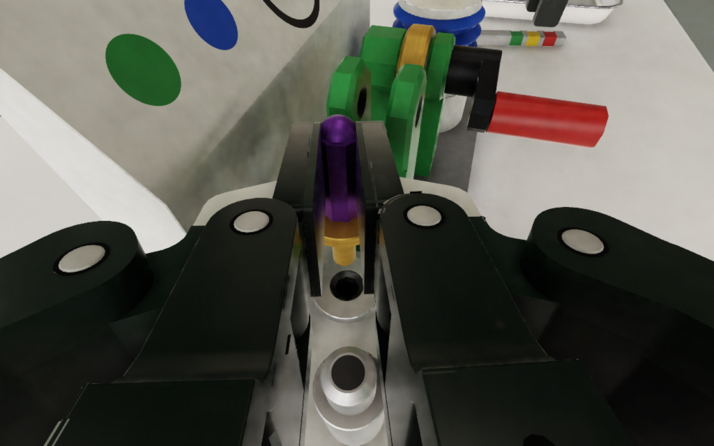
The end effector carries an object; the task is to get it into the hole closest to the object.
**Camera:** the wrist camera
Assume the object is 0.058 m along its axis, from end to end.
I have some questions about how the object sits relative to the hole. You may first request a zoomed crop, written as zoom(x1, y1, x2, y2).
zoom(270, 170, 410, 310)
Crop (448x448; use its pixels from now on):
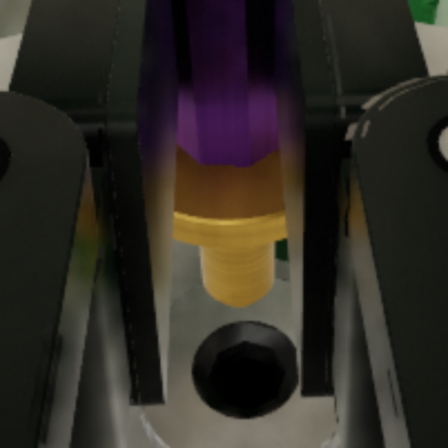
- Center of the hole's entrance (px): (246, 368)
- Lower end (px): (239, 290)
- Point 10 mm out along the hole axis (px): (241, 324)
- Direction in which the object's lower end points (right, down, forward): [0.00, 0.65, 0.76]
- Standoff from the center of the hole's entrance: 8.2 mm
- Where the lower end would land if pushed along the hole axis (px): (243, 327)

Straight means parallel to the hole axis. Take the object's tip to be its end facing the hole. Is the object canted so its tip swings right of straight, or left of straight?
Left

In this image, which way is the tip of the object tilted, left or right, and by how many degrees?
Left, 2 degrees

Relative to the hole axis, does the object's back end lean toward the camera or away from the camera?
Away

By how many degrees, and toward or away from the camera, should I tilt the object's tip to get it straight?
2 degrees, away from the camera.

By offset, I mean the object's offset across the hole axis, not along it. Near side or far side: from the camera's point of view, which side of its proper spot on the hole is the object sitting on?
Far side

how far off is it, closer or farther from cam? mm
farther, 5.4 mm
